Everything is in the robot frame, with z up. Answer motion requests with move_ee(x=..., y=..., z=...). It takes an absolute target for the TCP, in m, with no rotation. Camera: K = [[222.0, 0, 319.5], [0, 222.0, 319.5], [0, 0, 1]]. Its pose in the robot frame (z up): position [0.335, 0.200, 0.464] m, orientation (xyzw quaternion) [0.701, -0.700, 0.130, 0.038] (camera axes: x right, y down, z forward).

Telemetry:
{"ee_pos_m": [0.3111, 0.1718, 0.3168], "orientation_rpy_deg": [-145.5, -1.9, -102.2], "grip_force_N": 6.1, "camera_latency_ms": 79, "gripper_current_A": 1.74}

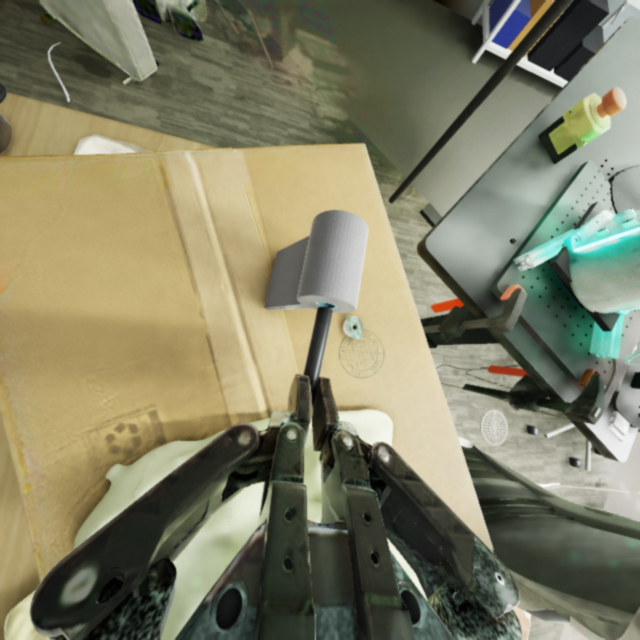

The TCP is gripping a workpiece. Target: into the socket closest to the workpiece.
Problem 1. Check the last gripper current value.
1.74 A

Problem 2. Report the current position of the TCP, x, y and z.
[0.3111, 0.1718, 0.3168]

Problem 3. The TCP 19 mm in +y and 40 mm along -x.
move_ee(x=0.2711, y=0.1908, z=0.3168)
